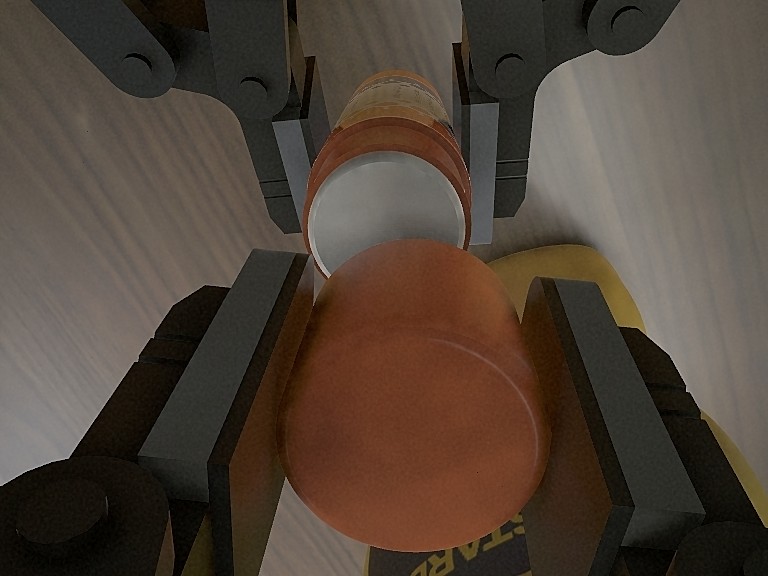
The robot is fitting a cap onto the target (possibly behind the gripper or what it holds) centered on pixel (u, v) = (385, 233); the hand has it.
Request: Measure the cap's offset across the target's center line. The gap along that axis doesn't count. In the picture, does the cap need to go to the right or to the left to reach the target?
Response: It needs to go to the left.
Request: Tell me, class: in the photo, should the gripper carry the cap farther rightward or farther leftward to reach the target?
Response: It should carry it farther leftward.
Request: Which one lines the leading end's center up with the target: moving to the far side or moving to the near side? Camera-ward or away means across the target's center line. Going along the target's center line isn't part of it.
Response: Near side
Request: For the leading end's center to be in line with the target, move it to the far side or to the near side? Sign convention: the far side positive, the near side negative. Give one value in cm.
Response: -0.98
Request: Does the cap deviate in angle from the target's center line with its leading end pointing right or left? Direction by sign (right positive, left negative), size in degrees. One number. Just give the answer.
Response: 0
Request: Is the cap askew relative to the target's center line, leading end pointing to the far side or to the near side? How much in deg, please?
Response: Far side, 1°
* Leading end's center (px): (413, 337)
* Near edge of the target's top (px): (388, 153)
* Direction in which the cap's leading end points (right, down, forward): [0.05, -0.38, 0.93]
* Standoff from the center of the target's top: 1.27 cm
